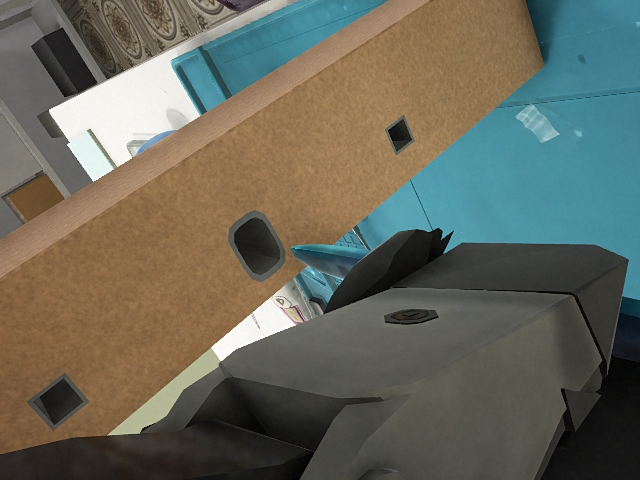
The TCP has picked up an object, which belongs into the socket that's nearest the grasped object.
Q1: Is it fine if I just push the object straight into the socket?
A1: No. Shift the object 7.7 mm nearer to the camera. Then push it straight in.
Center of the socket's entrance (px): (257, 246)
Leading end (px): (295, 252)
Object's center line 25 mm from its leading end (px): (364, 268)
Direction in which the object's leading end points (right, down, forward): [-0.57, -0.10, 0.81]
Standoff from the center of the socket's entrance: 3.8 mm
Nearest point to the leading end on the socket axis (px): (266, 248)
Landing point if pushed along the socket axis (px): (286, 250)
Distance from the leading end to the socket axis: 7.8 mm
